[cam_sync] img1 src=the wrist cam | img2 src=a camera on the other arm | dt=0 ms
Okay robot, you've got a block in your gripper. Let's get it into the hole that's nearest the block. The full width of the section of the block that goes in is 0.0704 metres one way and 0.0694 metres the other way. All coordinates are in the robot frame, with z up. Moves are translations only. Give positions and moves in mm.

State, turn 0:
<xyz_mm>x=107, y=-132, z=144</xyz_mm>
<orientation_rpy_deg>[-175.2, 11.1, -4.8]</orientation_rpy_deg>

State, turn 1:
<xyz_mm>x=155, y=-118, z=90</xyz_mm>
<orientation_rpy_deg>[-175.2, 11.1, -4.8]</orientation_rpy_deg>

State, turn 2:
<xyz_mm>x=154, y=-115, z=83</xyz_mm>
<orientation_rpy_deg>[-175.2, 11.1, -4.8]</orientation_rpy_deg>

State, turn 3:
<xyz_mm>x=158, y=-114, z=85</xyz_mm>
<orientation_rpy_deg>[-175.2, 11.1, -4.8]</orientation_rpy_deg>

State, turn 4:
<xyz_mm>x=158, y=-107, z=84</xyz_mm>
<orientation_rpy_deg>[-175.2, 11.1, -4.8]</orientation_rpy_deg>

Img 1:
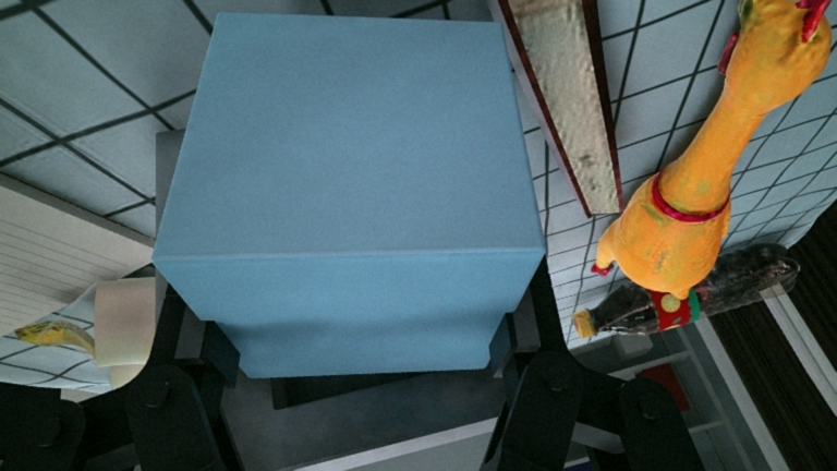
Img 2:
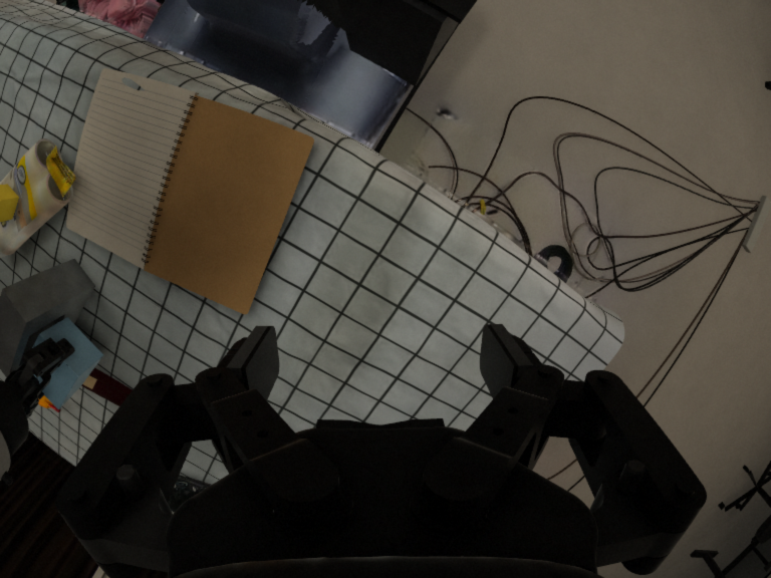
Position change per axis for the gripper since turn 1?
x=3, y=11, z=-6

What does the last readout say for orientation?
[-175.2, 11.1, -4.8]

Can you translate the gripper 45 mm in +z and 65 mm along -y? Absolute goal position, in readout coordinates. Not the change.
x=158, y=-172, z=129
